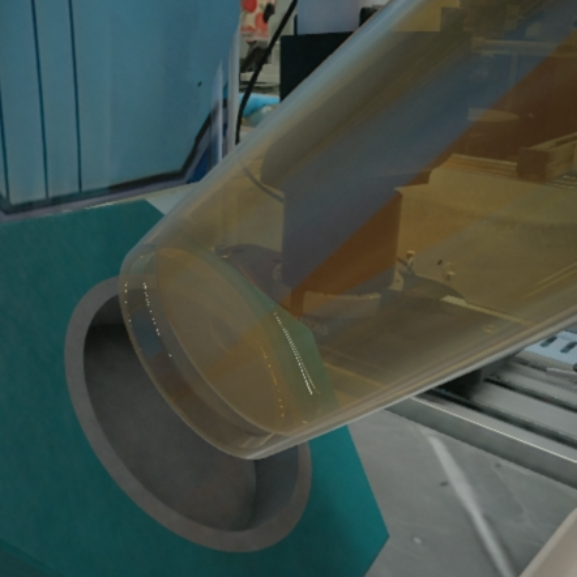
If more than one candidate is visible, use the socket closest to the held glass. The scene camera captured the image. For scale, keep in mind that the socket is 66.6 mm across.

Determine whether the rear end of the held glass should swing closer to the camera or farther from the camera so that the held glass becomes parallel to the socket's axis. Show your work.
If it were straight, the held glass would be seen about 55° from end-on
It's seen about 63° from end-on
Its rear end leans 63 - 55 = 8° farther from the camera, so its leading end points closer to the camera
So: Closer
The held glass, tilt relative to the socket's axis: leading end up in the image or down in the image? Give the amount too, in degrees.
Up, 6 degrees
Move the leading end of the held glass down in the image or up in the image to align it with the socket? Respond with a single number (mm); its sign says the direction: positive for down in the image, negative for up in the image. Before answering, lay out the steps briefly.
Leading end at (204, 348), socket at (200, 399)
Gap along the axis ≈ 9.6 mm
Pushed straight in, it lands at (180, 368)
Its miss has a component of 36.4 px up in the image
Scale that way ≈ 4.04 px/mm
Offset = 36.4 / 4.04 = 9.0 mm
So: 9.0
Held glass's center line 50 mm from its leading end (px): (376, 234)
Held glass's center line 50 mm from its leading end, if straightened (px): (354, 222)
